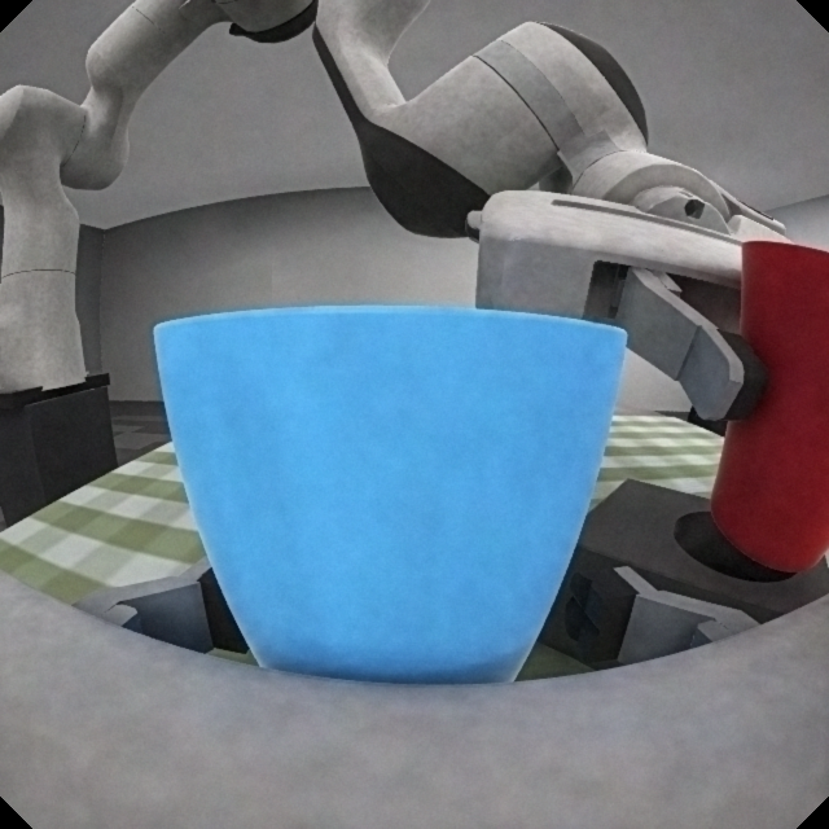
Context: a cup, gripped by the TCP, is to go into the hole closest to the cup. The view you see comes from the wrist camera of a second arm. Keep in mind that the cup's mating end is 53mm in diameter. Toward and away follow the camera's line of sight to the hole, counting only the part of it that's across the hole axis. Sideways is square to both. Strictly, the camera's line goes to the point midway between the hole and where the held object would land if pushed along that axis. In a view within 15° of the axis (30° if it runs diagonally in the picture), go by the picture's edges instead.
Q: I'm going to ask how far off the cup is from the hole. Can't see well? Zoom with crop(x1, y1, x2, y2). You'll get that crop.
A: crop(459, 300, 829, 670)
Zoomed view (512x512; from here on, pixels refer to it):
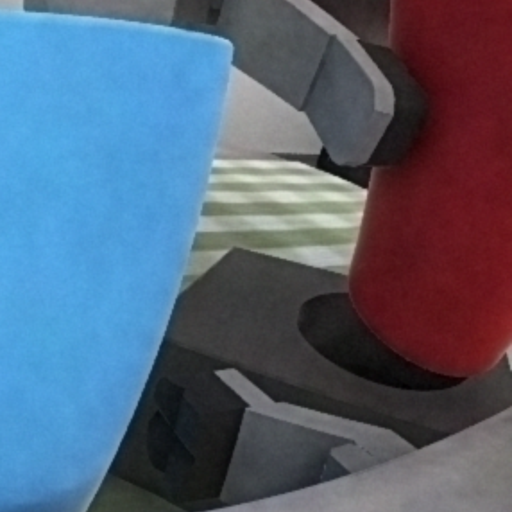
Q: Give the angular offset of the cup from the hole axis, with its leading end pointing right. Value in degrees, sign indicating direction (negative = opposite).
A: -10
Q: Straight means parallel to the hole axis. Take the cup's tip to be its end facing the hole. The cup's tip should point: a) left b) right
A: b
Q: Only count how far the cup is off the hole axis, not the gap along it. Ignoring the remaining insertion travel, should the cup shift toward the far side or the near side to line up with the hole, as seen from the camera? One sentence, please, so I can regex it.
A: It should shift toward the far side.
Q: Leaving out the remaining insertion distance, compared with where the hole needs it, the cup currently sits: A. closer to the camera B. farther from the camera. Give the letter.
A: A
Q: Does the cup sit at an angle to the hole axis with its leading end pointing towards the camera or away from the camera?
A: away
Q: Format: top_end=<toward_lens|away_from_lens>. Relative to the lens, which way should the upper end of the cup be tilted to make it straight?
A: top_end=away_from_lens
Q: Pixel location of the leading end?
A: [425, 312]
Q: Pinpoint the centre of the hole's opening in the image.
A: [387, 334]
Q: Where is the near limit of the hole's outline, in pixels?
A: [367, 380]
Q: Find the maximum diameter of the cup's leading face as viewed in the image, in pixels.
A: 172
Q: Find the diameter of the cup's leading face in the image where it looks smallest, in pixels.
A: 93
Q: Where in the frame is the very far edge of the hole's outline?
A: [400, 300]
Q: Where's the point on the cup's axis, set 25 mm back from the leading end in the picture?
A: [467, 220]
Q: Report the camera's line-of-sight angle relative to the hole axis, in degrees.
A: 67
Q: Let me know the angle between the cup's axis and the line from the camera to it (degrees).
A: 63
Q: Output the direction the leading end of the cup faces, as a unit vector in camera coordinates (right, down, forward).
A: [-0.01, 0.91, 0.41]
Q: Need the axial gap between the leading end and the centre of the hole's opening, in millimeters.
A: 11.1
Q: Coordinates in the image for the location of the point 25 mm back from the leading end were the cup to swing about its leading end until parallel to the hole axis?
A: [452, 211]
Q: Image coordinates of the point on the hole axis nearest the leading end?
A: [399, 295]
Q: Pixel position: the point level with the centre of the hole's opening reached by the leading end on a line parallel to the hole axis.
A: [411, 353]
